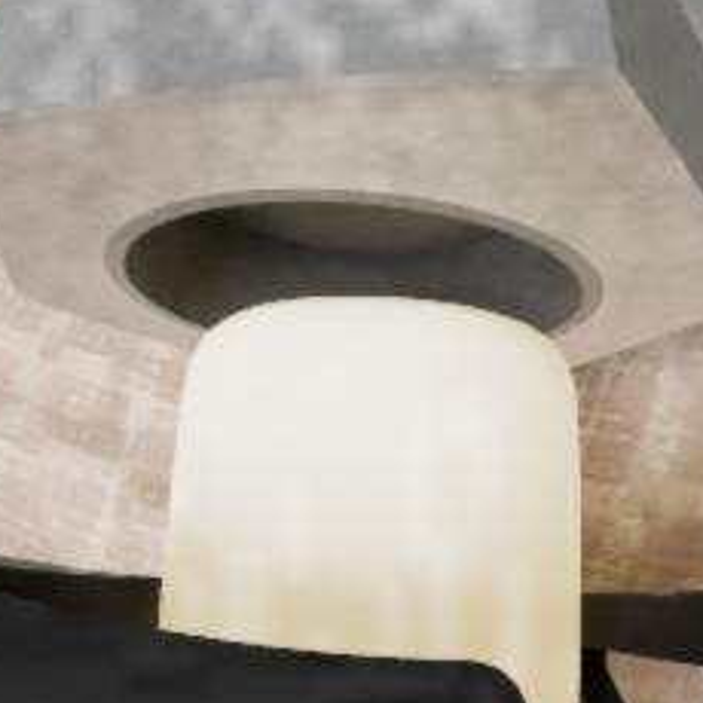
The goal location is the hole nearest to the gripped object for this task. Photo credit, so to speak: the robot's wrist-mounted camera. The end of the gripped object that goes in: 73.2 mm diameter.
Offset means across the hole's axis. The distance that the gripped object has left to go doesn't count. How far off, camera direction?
15 mm too far from the camera.

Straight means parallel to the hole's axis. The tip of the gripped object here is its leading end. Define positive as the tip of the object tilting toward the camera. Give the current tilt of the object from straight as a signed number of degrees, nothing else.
-2

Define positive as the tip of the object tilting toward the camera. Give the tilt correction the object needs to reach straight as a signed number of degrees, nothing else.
2

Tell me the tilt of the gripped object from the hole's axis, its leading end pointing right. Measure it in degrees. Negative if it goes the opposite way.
0

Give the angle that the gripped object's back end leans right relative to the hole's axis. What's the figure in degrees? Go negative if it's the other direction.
0
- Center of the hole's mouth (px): (351, 303)
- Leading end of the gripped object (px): (382, 350)
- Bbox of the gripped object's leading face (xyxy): [213, 289, 553, 388]
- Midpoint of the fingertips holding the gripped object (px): (370, 625)
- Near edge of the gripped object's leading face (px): (391, 290)
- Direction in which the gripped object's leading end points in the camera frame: [0.04, -0.91, 0.41]
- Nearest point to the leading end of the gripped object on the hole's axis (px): (349, 326)
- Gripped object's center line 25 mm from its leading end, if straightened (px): (375, 480)
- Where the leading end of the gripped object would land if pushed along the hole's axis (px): (383, 329)
